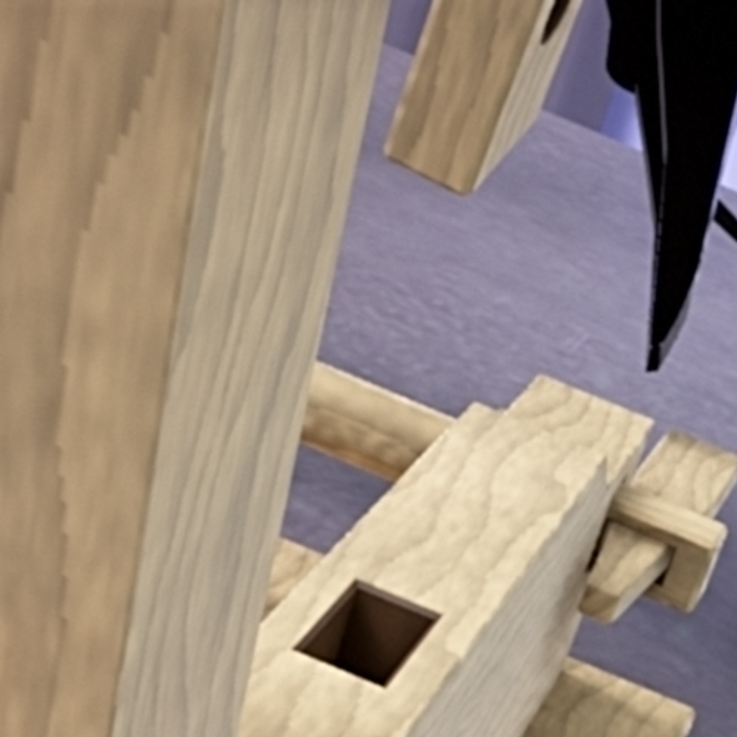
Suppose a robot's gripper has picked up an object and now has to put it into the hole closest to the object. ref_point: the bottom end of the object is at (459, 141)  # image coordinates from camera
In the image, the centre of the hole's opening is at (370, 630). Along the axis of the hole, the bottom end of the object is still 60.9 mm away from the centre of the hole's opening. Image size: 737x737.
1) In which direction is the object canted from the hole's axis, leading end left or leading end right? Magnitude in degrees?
Left, 3°
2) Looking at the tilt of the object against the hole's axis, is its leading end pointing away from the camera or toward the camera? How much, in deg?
Away, 13°
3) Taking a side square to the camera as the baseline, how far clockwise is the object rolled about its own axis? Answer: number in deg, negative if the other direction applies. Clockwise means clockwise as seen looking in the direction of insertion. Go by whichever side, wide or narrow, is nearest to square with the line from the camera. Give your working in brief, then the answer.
Across its leading end, its midline runs from (416, 119) to (502, 163)
Square to the camera, that would run from (414, 123) to (504, 159)
So it's rolled about 11° clockwise
=> +11
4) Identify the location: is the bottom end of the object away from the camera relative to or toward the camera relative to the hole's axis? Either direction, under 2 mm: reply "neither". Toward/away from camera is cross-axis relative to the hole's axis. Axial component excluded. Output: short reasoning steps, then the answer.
Leading end at (459, 141), hole at (370, 630)
Gap along the axis ≈ 60.9 mm
Pushed straight in, it lands at (307, 639)
Its miss has a component of 27.3 px toward the camera
Scale that way ≈ 3.87 px/mm
Offset = 27.3 / 3.87 = 7.1 mm
=> Toward
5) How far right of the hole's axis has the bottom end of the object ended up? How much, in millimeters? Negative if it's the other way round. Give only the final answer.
-6.8
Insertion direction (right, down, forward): [-0.31, 0.82, 0.47]
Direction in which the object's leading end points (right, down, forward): [-0.34, 0.68, 0.66]
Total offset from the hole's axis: 9.8 mm
